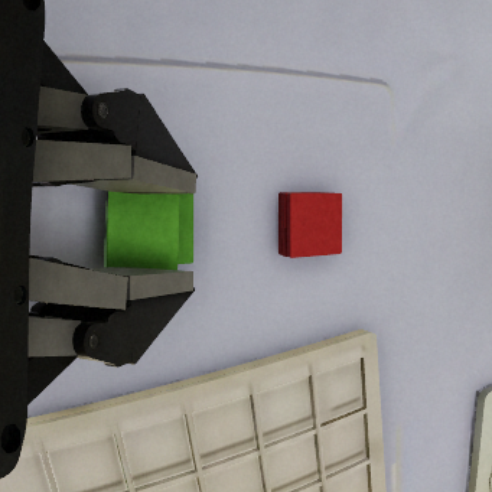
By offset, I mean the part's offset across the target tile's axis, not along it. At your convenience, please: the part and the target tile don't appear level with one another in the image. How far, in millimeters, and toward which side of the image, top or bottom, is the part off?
Toward the bottom, 2 mm

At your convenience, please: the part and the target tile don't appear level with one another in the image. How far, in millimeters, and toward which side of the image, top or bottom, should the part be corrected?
Toward the top, 2 mm

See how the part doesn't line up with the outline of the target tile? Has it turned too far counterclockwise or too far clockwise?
clockwise

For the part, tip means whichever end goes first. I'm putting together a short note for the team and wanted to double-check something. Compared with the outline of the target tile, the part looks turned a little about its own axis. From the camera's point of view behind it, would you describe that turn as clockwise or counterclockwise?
Clockwise

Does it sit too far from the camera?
No.
